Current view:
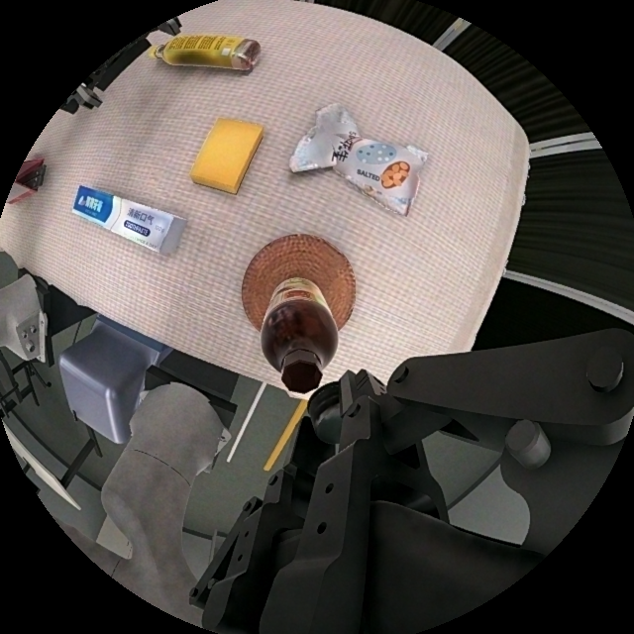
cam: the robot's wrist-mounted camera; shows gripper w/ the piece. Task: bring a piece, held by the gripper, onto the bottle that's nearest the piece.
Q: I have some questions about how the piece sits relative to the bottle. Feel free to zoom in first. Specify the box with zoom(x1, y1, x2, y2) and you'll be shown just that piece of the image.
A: zoom(250, 320, 390, 460)
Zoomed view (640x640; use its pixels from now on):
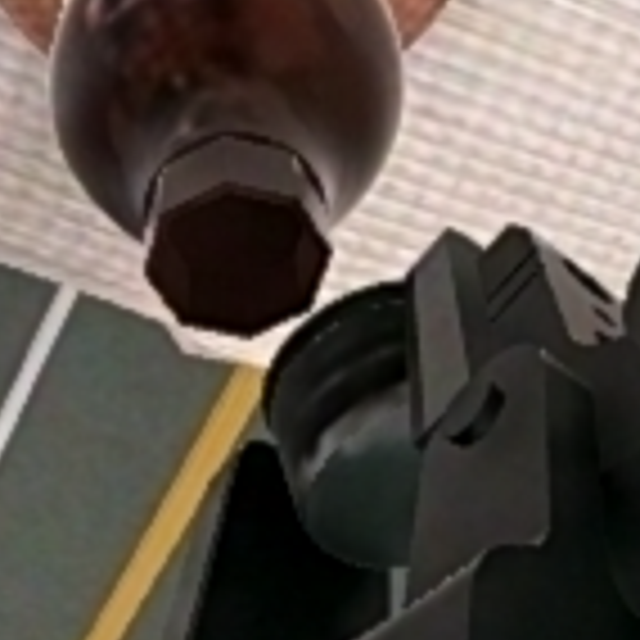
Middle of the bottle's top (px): [238, 265]
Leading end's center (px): [386, 379]
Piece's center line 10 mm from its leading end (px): [412, 438]
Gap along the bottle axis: 15.6 mm
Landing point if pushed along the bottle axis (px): [366, 303]
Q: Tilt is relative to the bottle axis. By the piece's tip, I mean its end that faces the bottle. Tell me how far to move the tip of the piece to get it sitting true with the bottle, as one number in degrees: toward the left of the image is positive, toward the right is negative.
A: -7°
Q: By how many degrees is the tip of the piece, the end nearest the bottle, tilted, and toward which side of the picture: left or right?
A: 7° to the left
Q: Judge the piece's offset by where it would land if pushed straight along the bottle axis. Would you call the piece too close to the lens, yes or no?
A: No
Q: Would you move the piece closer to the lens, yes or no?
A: Yes
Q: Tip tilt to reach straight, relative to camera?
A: 4° away from the camera.
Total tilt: 8°
